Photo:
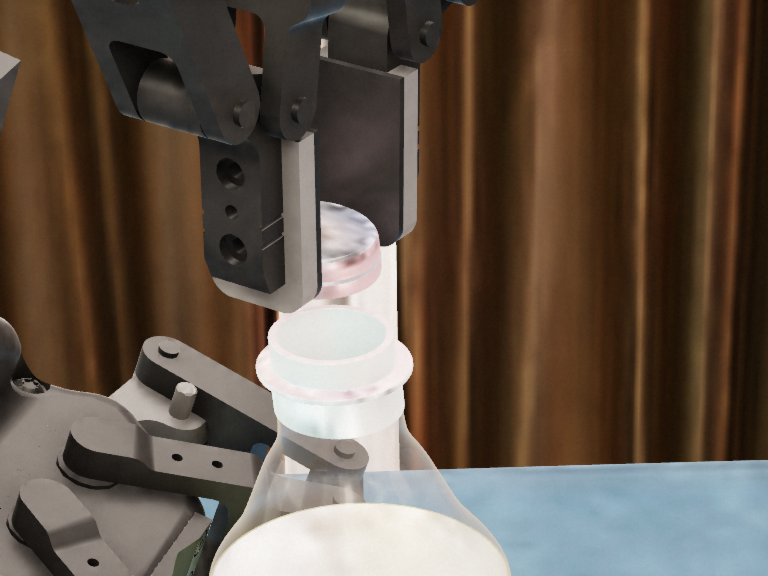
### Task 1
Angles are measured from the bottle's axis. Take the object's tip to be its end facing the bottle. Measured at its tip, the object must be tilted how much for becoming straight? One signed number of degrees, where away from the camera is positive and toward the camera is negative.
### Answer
-2°
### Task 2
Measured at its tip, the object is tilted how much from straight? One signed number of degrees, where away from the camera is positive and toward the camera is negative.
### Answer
+2°
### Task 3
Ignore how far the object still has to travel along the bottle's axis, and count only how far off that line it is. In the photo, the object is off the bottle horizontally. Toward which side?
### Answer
The left side
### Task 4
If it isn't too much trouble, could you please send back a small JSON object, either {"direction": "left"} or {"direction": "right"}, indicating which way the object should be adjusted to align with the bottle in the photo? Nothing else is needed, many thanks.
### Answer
{"direction": "right"}
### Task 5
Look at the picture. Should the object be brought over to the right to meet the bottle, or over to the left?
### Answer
right
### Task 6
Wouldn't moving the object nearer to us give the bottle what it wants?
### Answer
Yes
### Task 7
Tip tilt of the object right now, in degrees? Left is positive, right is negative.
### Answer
+4°
